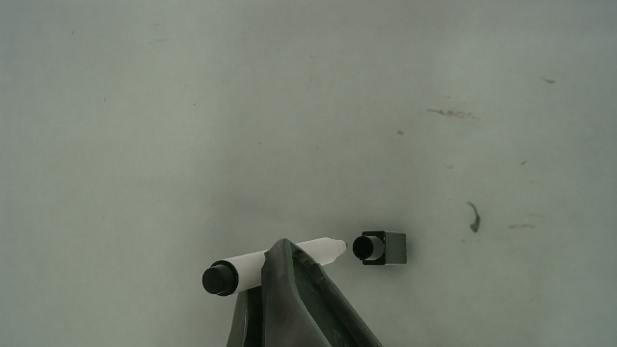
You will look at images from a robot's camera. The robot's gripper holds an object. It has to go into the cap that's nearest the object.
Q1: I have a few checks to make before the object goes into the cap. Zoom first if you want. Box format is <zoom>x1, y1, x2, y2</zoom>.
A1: <zoom>310, 200, 410, 300</zoom>
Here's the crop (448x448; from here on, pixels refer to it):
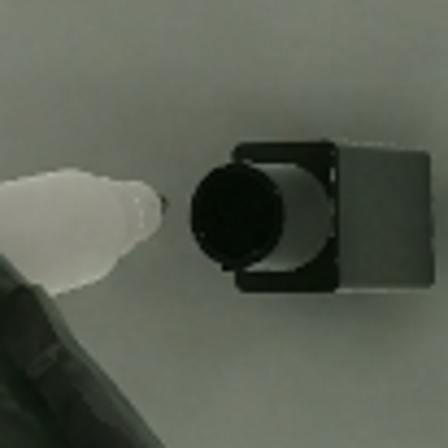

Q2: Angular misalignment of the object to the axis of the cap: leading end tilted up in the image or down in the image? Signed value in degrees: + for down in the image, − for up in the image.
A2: -6

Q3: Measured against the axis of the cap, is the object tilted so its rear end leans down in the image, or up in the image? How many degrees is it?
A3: down, 6°

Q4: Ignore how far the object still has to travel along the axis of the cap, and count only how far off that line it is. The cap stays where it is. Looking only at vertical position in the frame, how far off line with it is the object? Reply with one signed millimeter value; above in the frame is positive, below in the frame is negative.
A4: +1 mm

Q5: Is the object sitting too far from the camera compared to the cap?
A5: Yes

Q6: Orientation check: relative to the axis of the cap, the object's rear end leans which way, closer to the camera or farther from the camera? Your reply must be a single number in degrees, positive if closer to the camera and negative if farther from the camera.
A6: 5

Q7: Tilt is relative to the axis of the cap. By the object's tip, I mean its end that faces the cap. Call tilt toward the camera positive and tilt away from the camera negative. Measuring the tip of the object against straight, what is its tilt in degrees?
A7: -5°
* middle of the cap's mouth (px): (235,215)
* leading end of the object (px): (159,204)
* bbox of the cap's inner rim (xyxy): [197, 172, 274, 258]
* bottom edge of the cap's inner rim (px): (234,258)
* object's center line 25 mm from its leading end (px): (37,236)
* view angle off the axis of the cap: 25°
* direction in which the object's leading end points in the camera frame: [0.43, 0.01, 0.90]
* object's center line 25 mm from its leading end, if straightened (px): (10,199)
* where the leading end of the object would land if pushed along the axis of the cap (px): (204,205)
